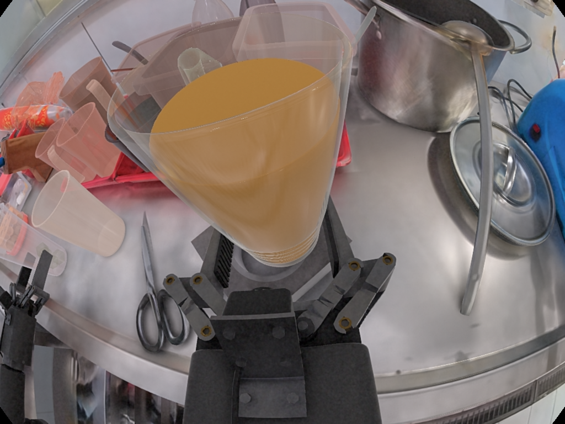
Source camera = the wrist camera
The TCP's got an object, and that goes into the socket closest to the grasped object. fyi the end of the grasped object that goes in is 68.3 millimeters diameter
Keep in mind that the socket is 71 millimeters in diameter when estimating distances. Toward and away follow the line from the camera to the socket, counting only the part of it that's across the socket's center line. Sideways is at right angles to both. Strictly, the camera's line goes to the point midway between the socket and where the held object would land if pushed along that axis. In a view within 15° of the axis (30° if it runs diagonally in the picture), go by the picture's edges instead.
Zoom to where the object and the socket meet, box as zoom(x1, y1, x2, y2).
zoom(110, 0, 440, 330)
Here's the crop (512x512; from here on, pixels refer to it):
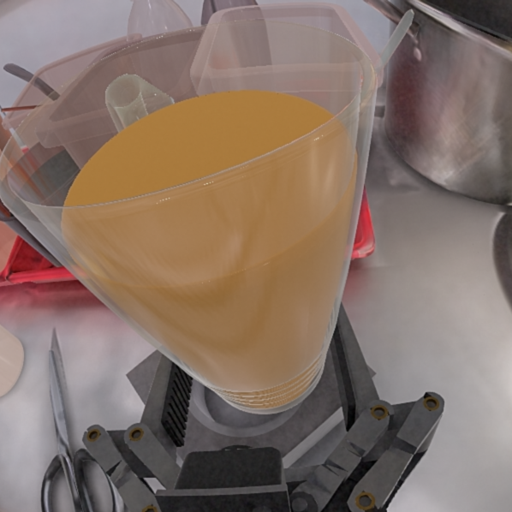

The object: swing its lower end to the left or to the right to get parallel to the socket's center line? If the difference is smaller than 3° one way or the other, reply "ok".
ok

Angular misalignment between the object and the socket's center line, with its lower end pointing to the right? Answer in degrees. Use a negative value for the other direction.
-1

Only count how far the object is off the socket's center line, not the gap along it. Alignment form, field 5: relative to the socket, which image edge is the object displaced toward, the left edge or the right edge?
Right edge

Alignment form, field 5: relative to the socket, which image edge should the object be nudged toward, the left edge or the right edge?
Left edge
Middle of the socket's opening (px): (243, 370)
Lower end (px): (266, 359)
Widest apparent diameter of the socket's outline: 117 px
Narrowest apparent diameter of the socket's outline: 107 px
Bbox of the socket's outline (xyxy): [187, 318, 302, 427]
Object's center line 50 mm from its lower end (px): (251, 316)
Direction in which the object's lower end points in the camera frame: [0.13, 0.45, 0.88]
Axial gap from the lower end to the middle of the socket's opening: 15 mm
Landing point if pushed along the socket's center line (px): (269, 368)
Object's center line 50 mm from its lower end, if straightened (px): (250, 316)
